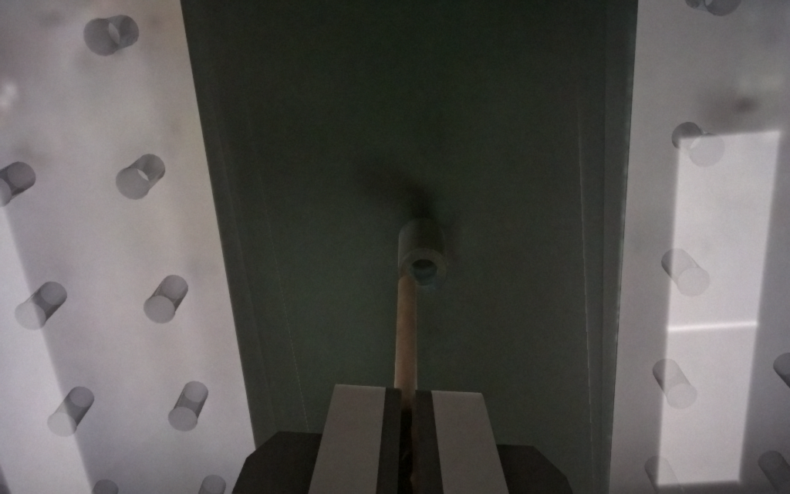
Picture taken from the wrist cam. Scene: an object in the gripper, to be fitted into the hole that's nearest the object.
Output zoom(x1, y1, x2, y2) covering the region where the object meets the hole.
zoom(310, 120, 620, 430)
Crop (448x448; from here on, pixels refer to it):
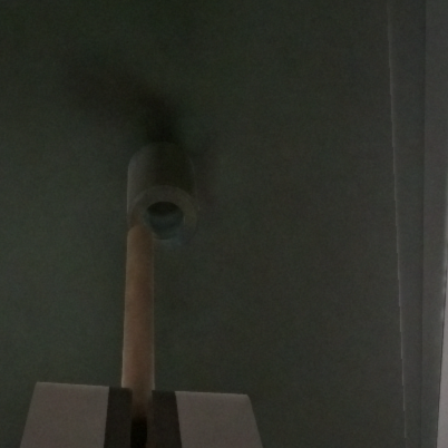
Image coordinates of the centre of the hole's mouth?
(163, 220)
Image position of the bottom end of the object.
(140, 235)
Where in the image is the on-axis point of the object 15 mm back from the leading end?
(138, 326)
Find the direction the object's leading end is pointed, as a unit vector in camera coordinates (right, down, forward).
[0.02, -0.47, 0.88]
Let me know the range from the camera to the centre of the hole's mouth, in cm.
11.3 cm
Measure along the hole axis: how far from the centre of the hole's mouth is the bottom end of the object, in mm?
12.1 mm
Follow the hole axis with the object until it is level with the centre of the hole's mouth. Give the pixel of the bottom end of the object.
(140, 186)
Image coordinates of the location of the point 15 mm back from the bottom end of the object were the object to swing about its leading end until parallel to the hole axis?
(140, 312)
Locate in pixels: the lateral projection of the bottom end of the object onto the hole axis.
(166, 272)
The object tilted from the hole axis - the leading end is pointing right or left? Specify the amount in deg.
0.8° right
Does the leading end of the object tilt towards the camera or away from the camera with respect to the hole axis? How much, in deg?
5.2° towards
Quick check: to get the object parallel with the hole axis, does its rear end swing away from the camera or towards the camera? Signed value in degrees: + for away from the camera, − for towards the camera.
-5.2
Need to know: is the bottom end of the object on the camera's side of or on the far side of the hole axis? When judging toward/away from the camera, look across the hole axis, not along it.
camera's side
